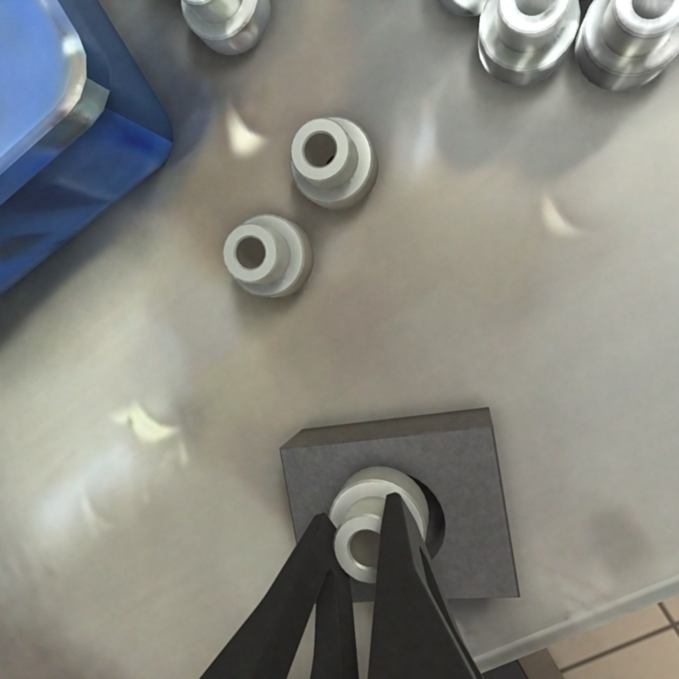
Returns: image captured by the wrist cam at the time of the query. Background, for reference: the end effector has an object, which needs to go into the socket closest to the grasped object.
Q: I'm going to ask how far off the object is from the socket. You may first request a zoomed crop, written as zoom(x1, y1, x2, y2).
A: zoom(290, 410, 540, 660)
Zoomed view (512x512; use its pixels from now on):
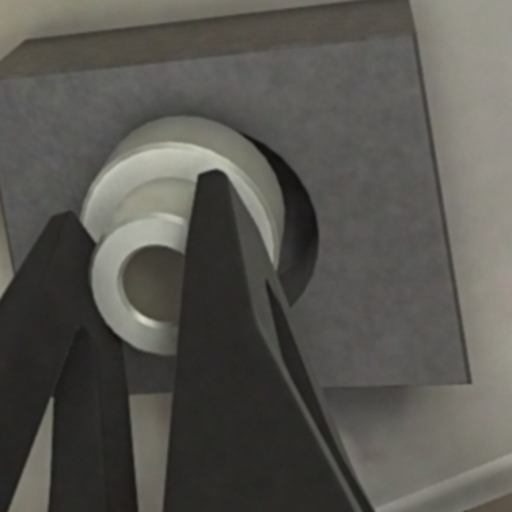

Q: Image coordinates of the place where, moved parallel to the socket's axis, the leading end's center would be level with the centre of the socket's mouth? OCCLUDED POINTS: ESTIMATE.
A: [191, 202]

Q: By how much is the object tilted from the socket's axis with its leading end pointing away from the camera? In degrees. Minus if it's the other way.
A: 0

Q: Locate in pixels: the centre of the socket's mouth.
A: [209, 230]

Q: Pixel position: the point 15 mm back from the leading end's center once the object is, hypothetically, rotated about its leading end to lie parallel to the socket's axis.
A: [173, 250]

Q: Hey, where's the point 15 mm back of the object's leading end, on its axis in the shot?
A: [173, 250]

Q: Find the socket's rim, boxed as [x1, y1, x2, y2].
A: [104, 125, 318, 333]

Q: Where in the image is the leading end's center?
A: [189, 207]

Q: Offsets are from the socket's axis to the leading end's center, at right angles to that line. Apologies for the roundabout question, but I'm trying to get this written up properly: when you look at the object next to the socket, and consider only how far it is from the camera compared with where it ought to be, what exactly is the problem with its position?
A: It's too close to the camera

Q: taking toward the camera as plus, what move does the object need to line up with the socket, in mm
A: -3 mm

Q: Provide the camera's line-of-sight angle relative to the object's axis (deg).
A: 25

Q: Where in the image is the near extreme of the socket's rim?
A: [243, 132]
